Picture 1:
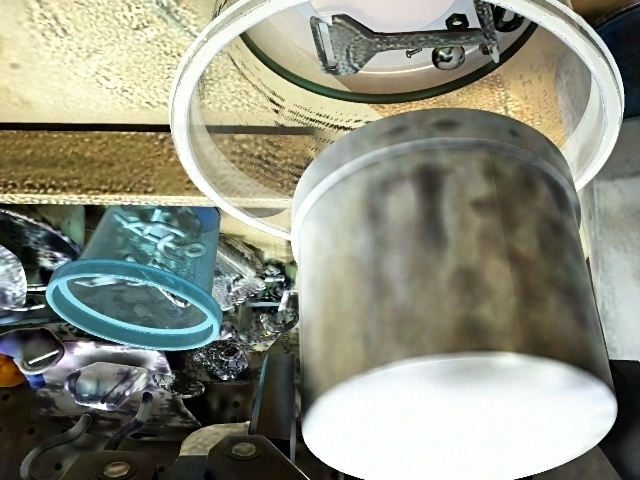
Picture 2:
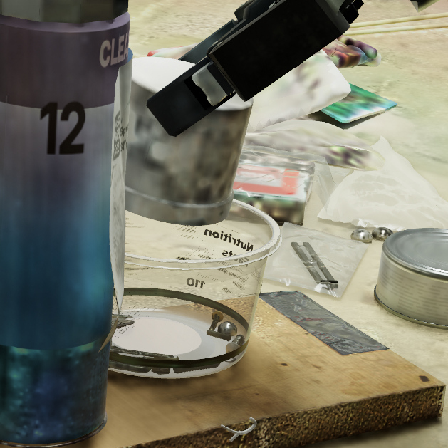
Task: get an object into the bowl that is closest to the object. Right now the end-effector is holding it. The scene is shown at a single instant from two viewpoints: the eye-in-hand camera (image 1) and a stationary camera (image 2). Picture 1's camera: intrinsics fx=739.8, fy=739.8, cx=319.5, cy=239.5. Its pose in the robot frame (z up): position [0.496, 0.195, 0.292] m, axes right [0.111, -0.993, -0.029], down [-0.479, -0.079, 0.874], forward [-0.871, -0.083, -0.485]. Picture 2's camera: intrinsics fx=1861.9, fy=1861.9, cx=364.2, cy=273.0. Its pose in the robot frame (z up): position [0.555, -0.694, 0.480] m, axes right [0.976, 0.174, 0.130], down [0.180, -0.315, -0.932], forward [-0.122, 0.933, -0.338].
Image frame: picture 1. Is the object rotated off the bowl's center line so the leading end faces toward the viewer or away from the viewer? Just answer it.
away
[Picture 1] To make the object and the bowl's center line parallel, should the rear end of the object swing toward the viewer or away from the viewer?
away
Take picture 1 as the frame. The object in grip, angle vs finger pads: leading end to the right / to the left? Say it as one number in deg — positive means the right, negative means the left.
-1
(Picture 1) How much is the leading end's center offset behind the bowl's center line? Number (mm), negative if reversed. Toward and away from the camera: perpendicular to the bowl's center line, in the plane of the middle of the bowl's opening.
4
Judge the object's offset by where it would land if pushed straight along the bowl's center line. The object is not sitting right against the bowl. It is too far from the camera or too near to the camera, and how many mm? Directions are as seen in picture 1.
Too far from the camera, by 4 mm.
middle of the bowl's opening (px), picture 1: (387, 149)
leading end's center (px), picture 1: (430, 213)
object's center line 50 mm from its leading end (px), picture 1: (453, 392)
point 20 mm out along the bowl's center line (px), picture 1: (389, 215)
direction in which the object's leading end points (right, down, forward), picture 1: [-0.01, -0.78, 0.62]
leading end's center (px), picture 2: (159, 193)
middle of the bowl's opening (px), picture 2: (165, 221)
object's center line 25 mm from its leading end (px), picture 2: (172, 147)
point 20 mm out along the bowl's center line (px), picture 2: (169, 183)
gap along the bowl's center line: 17 mm
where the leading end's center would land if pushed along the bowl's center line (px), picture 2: (156, 227)
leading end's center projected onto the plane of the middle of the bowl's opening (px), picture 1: (427, 156)
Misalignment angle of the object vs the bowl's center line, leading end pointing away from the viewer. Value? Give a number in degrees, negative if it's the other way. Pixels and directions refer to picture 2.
3
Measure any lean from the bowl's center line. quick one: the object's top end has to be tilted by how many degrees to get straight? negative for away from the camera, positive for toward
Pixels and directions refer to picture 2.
-3°
